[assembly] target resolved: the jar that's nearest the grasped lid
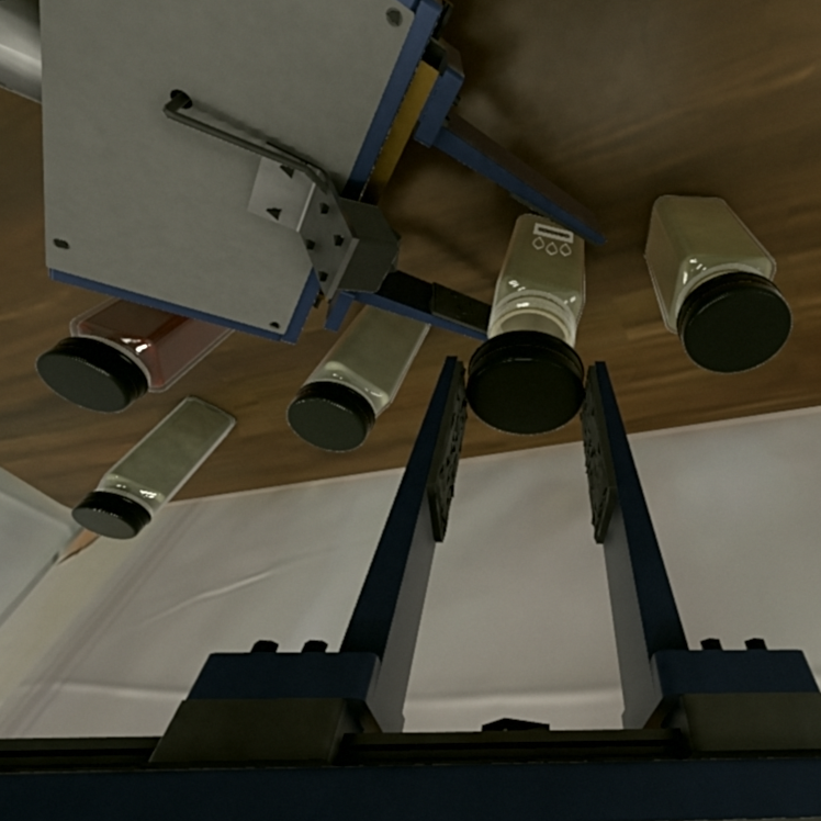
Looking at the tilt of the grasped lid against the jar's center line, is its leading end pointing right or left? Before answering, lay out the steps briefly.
Leading end at [526, 373]
10 mm back along its center line: [525, 394]
If it were straight, that would be at [523, 392]
The difference has a component of 2.1 px right
At about 2.95 px/mm, that's 2.1 / 2.95 = 0.7 mm
Its rear end leans asin(0.7 / 10) = 4° that way, so its leading end points left
Final answer: Left

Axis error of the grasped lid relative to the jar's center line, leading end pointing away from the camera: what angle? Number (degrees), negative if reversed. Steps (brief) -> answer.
Leading end at [526, 373]
10 mm back along its center line: [525, 394]
If it were straight, that would be at [523, 392]
The difference has a component of 1.8 px away from the camera
At about 2.17 px/mm, that's 1.8 / 2.17 = 0.8 mm
Its rear end leans asin(0.8 / 10) = 5° that way, so its leading end points toward the camera
Final answer: -5

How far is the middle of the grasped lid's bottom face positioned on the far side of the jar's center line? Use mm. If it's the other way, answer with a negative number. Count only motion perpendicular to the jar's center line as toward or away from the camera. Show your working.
Leading end at [526, 373], jar at [530, 344]
Gap along the axis ≈ 30.1 mm
Pushed straight on, it lands at [533, 327]
Its miss has a component of 17.7 px toward the camera
Scale that way ≈ 1.95 px/mm
Offset = 17.7 / 1.95 = 9.1 mm
Final answer: -9.1

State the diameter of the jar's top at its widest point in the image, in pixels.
84 px

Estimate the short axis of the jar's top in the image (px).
67 px

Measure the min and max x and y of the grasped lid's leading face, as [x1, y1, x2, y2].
[468, 328, 584, 411]

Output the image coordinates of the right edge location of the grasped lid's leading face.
[583, 379]

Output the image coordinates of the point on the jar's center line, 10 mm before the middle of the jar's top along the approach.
[528, 359]

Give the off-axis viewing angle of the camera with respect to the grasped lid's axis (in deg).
45°
